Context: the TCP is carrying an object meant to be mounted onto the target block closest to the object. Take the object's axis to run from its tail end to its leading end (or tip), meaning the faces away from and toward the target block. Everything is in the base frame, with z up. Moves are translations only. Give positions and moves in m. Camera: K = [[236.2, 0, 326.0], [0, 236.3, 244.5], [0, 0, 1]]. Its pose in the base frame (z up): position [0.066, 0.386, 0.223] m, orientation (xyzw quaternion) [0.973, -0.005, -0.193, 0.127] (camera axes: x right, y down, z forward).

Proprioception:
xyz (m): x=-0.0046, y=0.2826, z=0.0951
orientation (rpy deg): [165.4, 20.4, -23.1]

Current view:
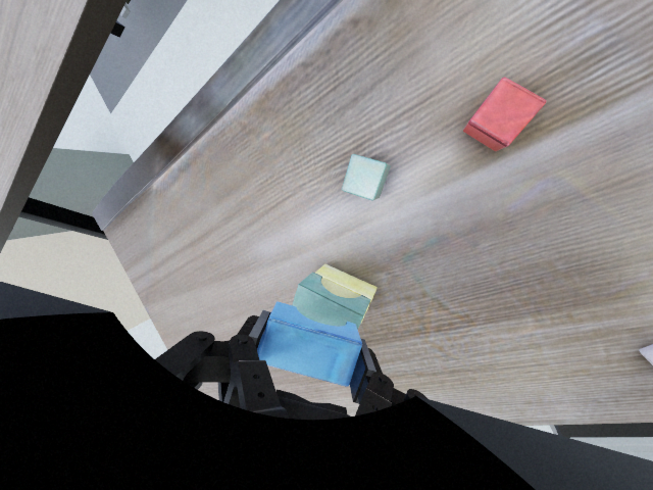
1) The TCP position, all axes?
x=-0.0046, y=0.2826, z=0.0951
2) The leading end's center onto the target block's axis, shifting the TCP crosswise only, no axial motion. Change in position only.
x=-0.0003, y=-0.0001, z=0.0000
